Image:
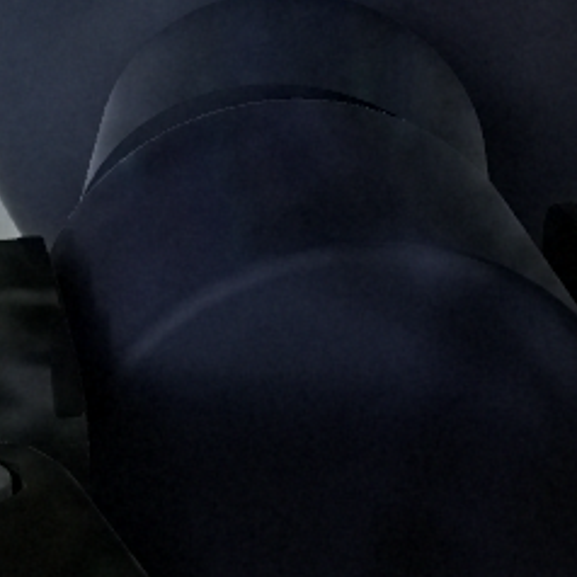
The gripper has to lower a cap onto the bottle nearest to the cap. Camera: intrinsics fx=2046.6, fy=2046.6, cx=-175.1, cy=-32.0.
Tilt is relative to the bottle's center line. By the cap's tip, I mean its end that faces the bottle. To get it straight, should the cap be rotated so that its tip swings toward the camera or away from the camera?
Toward the camera
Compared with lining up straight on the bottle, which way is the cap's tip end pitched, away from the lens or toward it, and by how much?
Away from the lens, 2.6°
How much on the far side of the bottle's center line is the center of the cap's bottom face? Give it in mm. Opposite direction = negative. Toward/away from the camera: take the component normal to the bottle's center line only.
1.7
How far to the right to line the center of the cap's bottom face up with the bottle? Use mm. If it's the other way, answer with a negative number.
-0.3
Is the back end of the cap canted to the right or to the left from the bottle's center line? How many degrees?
12.9 degrees right
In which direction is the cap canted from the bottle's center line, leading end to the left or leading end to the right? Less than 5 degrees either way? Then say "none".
left
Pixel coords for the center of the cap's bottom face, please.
(280, 325)
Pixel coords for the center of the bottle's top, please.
(279, 275)
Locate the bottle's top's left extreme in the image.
(67, 253)
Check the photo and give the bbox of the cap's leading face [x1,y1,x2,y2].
[30, 94, 532, 539]
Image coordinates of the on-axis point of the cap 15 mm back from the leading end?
(317, 420)
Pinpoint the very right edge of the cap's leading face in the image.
(531, 325)
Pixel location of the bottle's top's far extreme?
(266, 454)
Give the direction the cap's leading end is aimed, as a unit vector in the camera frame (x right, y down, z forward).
[0.01, -0.32, 0.95]
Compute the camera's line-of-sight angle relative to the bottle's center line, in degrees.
29.4
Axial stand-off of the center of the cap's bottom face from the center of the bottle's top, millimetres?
5.5 mm
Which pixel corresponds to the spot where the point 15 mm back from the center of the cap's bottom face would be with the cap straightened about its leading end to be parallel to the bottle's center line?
(273, 425)
